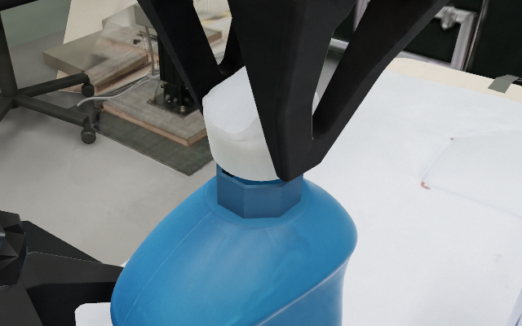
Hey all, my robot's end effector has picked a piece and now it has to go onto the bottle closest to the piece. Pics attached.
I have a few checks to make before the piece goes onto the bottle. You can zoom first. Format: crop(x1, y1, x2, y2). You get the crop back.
crop(190, 50, 340, 200)
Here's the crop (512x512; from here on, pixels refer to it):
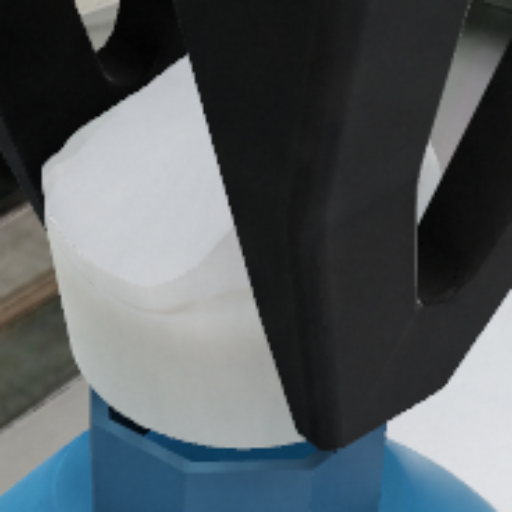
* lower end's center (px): (251, 308)
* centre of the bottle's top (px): (235, 385)
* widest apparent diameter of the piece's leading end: 367 px
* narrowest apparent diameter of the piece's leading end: 264 px
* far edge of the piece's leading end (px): (252, 183)
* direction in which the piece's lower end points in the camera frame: [0.06, 0.66, 0.75]
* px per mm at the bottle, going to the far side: 6.5
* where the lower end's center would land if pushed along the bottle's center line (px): (249, 356)

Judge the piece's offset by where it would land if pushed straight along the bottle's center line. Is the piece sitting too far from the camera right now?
Yes

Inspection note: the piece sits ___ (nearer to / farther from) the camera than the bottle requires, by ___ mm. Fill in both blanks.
Farther from, 4.6 mm

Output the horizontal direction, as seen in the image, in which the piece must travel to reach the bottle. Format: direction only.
left

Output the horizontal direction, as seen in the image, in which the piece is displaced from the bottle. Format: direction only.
right

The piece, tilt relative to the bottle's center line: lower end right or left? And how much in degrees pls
right, 5.0°

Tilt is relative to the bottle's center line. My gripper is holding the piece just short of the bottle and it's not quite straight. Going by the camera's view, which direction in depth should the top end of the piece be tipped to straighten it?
Away from the camera
